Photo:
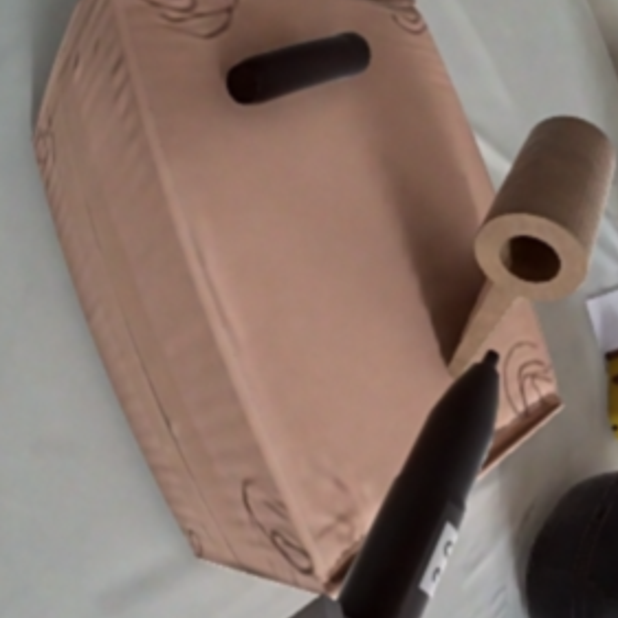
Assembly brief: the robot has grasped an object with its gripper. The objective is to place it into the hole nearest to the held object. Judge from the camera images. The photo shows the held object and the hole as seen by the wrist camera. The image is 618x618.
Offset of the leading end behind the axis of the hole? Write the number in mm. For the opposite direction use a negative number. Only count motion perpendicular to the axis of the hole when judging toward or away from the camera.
7.9

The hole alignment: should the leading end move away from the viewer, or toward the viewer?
toward

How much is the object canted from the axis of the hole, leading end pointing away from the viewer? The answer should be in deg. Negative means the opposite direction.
3

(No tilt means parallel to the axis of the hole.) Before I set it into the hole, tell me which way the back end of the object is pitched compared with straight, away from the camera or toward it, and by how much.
Toward the camera by 3°

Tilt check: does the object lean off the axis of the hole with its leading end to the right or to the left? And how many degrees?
2 degrees right

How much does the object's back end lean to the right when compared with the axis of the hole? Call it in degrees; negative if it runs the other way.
-2

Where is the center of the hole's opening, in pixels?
[529, 259]

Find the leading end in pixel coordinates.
[494, 350]

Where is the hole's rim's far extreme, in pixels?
[521, 280]

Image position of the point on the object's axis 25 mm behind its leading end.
[454, 441]

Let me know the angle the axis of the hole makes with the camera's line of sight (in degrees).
43

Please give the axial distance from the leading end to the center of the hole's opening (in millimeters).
23.1

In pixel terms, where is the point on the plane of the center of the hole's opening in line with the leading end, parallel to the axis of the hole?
[521, 281]
